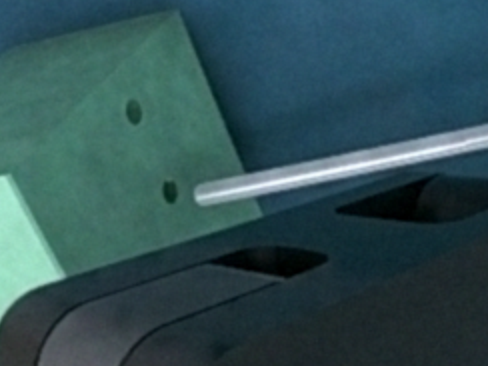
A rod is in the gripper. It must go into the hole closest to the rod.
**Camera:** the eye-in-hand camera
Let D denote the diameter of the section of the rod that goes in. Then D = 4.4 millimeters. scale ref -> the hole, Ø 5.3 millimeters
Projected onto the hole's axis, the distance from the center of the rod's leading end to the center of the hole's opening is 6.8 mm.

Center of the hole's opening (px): [170, 191]
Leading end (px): [199, 195]
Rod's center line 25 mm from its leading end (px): [302, 174]
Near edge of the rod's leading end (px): [192, 196]
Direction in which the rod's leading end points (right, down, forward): [-0.88, 0.20, 0.42]
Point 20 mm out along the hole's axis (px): [253, 182]
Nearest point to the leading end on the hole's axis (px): [197, 188]
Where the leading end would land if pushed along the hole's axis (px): [171, 198]
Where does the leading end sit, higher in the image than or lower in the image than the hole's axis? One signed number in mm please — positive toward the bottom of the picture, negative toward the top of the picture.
2
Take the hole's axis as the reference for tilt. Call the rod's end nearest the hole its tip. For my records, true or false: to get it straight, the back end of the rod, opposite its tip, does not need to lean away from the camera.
False
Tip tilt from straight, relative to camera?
5° away from the camera.
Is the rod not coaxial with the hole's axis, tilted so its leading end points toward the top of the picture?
No
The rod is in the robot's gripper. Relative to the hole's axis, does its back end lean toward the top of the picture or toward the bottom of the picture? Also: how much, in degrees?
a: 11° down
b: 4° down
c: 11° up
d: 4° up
d
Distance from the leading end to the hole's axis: 2 mm
